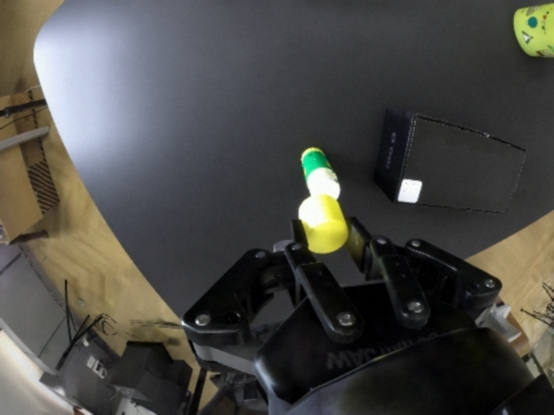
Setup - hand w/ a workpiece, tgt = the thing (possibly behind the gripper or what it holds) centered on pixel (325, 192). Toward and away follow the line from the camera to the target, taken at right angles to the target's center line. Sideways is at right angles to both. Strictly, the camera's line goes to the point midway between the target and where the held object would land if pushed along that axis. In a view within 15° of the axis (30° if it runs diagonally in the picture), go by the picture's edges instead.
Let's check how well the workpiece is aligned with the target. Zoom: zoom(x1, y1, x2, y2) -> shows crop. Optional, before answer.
zoom(260, 160, 370, 270)
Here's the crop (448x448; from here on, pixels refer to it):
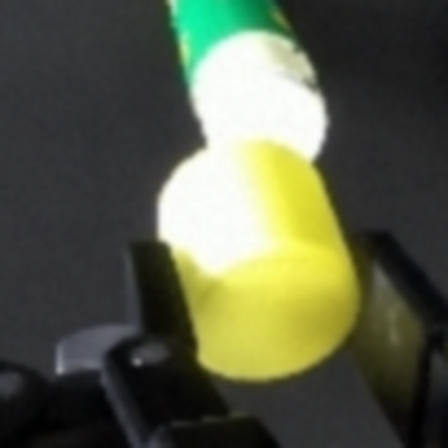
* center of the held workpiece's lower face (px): (241,209)
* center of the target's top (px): (268,132)
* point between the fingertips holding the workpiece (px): (256,286)
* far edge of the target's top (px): (283,182)
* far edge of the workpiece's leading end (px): (261,269)
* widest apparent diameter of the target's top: 116 px
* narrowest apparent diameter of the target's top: 105 px
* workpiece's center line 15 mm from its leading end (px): (256,262)
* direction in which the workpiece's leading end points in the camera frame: [-0.03, -0.59, 0.81]
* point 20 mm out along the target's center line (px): (283,172)
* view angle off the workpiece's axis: 38°
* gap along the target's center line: 35.5 mm
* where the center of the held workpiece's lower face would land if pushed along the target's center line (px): (222,133)
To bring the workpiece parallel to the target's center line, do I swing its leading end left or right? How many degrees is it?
0°
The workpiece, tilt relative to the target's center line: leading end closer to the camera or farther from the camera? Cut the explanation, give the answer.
closer
